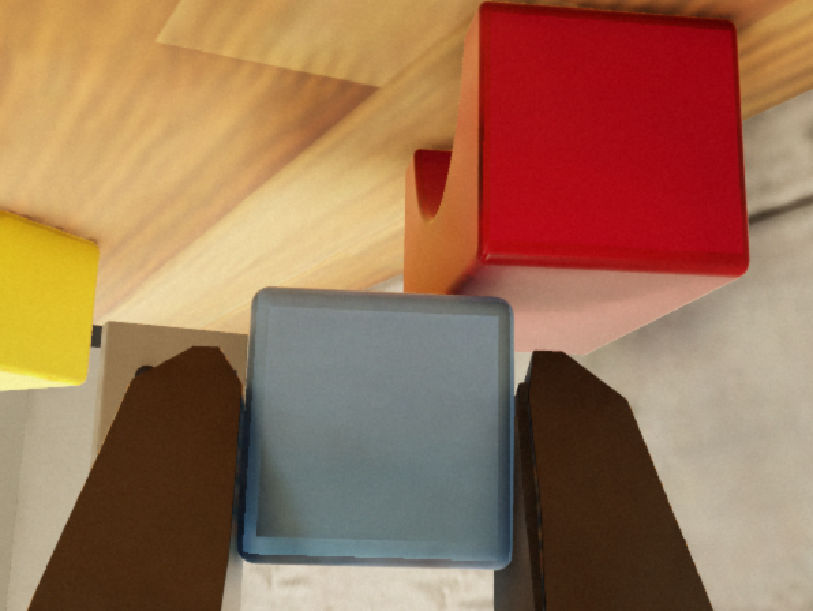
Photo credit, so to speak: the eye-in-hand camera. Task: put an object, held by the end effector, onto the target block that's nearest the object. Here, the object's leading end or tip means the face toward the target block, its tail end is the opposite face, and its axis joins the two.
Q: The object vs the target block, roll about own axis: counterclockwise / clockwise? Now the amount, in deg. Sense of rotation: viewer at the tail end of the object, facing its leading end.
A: Counterclockwise, 3 deg

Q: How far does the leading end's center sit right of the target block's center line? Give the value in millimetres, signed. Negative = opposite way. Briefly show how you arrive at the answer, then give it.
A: Leading end at (368, 337), target block at (545, 319)
Gap along the axis ≈ 2.3 mm
Pushed straight on, it lands at (368, 320)
Its miss has a component of 176.1 px left
Scale that way ≈ 7.7 px/mm
Offset = 176.1 / 7.7 = 22.9 mm
Answer: -22.9

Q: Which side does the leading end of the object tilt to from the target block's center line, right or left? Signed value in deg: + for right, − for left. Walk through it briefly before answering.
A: Leading end at (368, 337)
20 mm back along its center line: (363, 493)
If it were straight, that would be at (364, 493)
The difference has a component of 1.1 px left
At about 7.88 px/mm, that's 1.1 / 7.88 = 0.1 mm
Its tail end leans asin(0.1 / 20) = 0° that way
Answer: 0

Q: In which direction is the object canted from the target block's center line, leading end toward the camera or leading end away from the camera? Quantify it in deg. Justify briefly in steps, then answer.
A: If it were straight, the object would be seen about 80° from end-on
It's seen about 80° from end-on
Its tail end leans 80 - 80 = 0°
Answer: 0 deg

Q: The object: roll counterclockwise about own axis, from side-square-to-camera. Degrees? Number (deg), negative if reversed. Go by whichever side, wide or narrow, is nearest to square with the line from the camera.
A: -3
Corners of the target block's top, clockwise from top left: (477, 258), (757, 273), (589, 359), (399, 351)
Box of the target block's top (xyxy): [399, 258, 757, 359]
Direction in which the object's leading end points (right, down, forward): [0.03, -0.97, 0.26]
